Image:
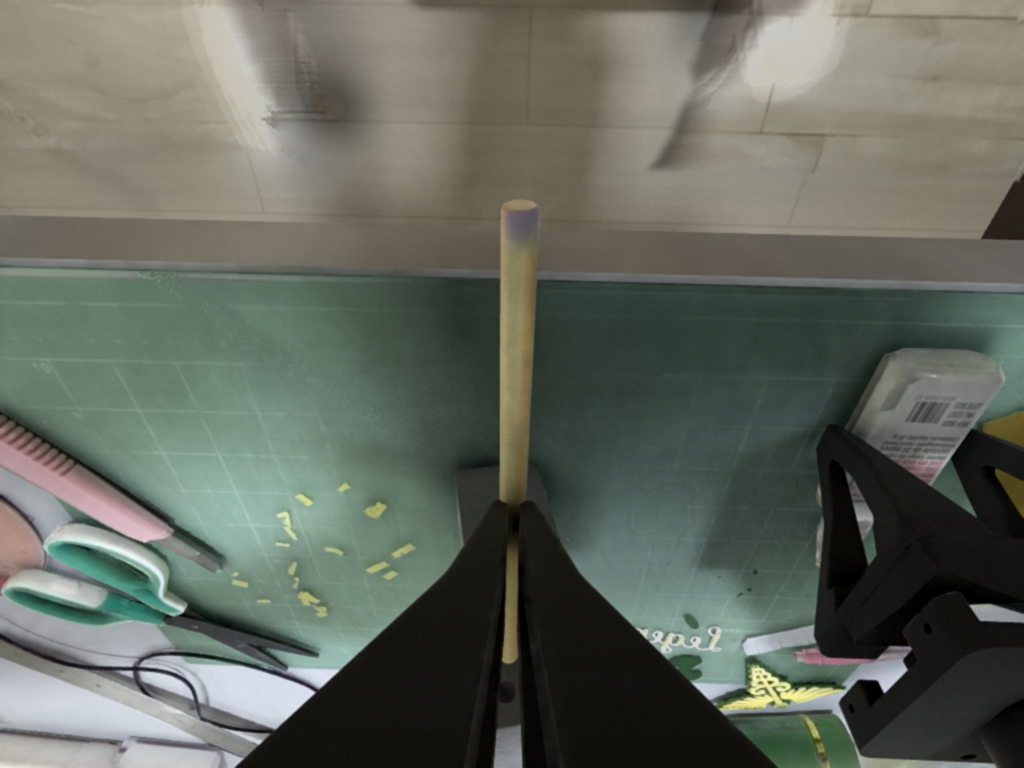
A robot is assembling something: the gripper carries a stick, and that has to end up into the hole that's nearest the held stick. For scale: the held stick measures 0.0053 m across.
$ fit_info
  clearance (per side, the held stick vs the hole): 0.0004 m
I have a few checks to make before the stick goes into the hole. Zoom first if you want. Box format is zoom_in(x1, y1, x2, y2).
zoom_in(440, 590, 590, 740)
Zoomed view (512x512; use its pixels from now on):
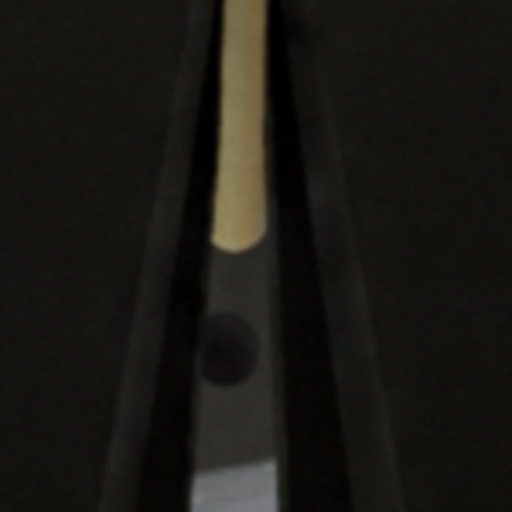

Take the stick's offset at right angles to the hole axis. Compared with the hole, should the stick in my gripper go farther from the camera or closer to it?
It should go closer to the camera.

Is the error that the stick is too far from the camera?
Yes
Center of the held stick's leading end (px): [234, 220]
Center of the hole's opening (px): [225, 348]
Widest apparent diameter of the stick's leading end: 66 px
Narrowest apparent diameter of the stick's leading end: 64 px
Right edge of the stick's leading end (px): [267, 221]
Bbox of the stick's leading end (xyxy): [201, 187, 267, 254]
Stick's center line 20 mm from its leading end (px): [238, 92]
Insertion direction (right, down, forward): [-0.01, 0.79, 0.61]
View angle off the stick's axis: 25.5 degrees
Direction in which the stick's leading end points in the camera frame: [-0.02, 0.79, 0.61]
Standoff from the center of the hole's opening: 20 mm
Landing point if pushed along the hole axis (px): [232, 325]
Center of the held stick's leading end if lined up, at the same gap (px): [226, 244]
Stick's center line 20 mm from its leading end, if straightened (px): [236, 94]
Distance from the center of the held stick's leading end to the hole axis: 2 mm
